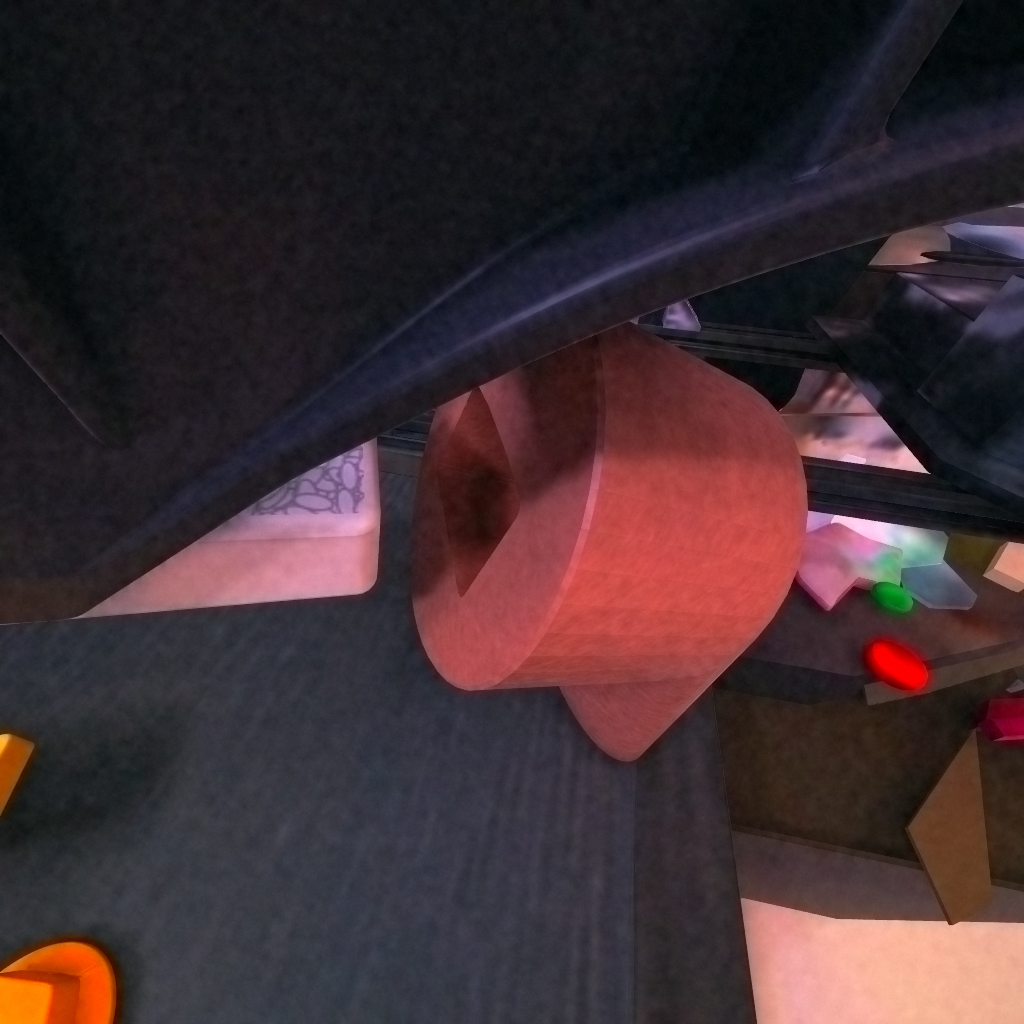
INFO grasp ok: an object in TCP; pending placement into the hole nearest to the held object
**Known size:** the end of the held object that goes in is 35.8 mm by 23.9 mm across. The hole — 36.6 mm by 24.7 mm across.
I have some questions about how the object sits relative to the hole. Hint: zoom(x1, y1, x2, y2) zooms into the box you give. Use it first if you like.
zoom(250, 290, 630, 670)
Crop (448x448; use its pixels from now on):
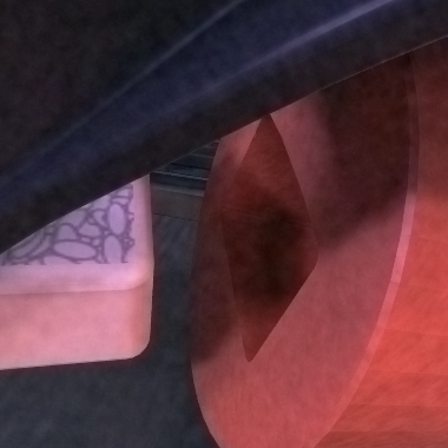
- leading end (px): (148, 213)
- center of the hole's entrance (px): (258, 226)
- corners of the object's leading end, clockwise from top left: (144, 69), (157, 273), (152, 356), (142, 178)
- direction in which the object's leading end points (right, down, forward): [0.94, -0.03, 0.35]
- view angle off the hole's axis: 68°
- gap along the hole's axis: 17 mm
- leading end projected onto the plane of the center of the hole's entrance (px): (255, 235)
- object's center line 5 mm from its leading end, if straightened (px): (111, 206)
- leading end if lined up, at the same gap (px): (151, 203)
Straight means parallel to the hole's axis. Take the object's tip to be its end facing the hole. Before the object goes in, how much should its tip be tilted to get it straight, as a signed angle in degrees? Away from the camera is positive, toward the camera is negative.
+7°
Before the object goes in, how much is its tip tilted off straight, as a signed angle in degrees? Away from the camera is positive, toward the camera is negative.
-7°
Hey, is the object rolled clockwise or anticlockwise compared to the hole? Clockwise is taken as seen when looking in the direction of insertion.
clockwise
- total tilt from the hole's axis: 14°
